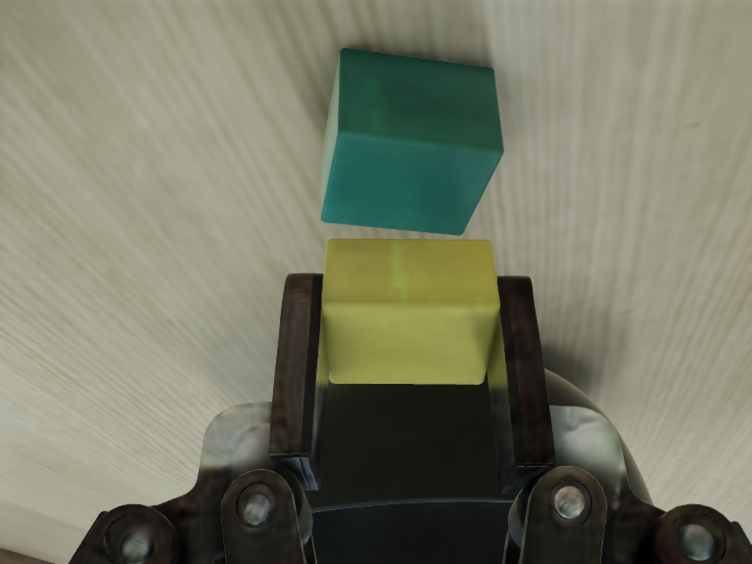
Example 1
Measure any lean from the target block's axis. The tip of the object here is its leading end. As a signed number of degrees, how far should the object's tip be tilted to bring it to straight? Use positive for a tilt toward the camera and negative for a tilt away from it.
+8°

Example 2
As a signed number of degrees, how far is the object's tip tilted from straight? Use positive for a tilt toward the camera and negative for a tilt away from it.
-8°

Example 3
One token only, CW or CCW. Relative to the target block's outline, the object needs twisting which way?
CW

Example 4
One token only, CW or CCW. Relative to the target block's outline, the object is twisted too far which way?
CCW

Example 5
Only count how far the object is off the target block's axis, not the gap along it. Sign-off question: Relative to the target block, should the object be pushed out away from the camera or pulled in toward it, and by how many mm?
In toward the camera, 4.0 mm
